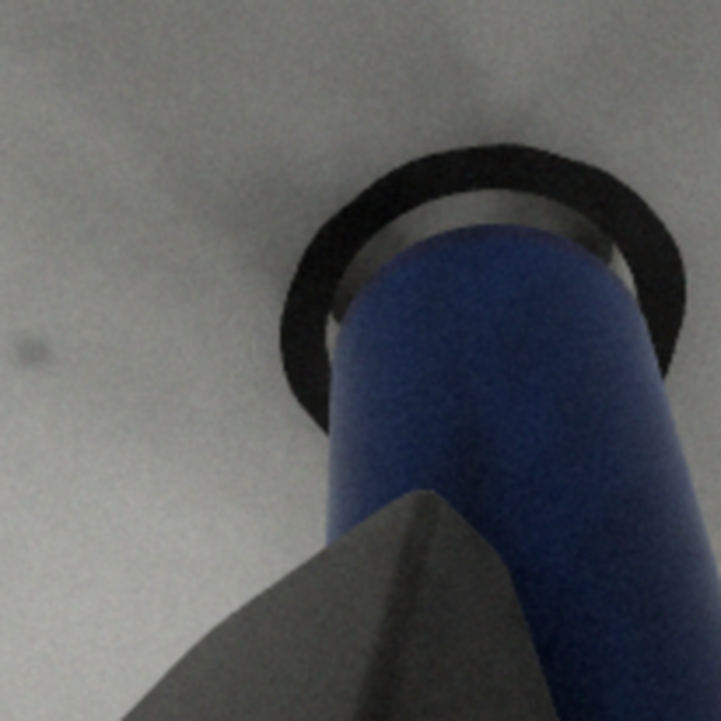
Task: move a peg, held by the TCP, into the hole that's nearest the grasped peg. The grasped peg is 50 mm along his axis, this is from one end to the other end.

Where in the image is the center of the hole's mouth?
[484, 332]

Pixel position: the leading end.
[492, 370]

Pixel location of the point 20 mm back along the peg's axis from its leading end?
[521, 592]

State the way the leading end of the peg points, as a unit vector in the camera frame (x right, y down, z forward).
[-0.08, -0.55, 0.83]

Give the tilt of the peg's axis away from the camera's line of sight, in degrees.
27.1°

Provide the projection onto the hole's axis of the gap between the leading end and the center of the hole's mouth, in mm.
8.6 mm

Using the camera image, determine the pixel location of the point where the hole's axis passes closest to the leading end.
[506, 421]

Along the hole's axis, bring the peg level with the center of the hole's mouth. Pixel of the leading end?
[470, 282]

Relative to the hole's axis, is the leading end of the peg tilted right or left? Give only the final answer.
right

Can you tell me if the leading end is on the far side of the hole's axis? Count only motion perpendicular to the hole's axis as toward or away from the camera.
no

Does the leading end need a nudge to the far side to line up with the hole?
yes

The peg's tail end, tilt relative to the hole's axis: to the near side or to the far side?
near side

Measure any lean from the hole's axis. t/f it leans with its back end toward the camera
true
